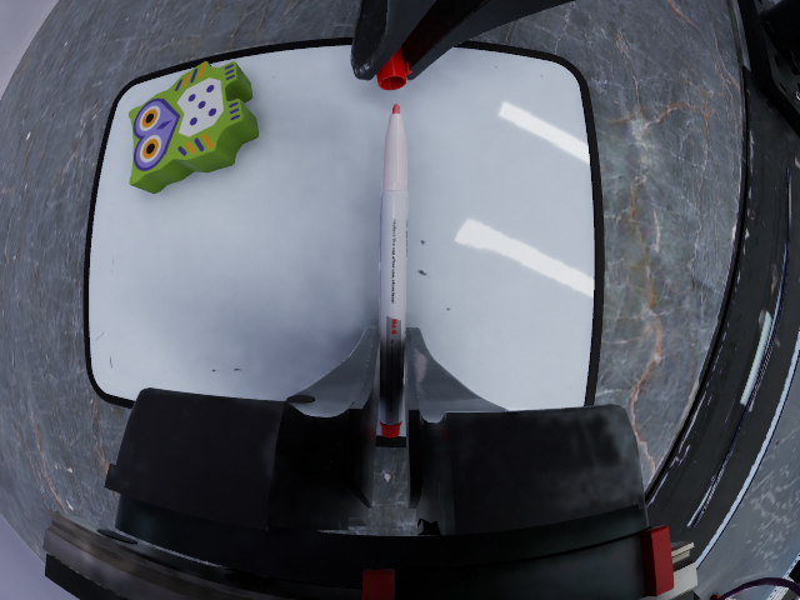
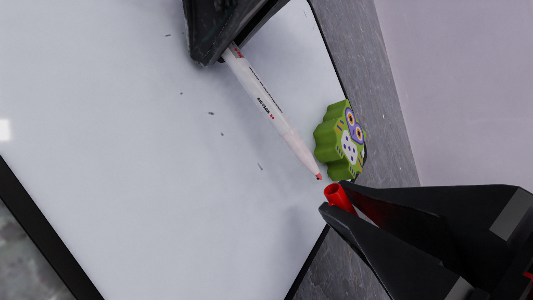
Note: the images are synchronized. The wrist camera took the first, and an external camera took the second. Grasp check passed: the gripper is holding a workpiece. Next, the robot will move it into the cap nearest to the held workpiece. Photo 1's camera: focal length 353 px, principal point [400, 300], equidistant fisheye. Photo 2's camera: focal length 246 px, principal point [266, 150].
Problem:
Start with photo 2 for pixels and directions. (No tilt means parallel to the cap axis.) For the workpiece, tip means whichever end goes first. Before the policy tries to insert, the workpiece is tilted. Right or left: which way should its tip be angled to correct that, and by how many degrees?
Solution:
Left, 4.6 degrees
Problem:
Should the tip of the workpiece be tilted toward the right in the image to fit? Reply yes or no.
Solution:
no
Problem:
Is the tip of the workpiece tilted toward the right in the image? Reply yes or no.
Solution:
yes
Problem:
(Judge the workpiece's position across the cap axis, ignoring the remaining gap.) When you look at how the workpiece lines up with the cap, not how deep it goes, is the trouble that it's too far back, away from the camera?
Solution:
Yes
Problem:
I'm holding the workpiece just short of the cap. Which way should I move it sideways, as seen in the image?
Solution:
Right.
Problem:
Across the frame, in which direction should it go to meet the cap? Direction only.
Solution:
right
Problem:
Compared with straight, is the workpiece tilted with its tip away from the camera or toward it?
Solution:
It's tilted with its tip toward the camera.
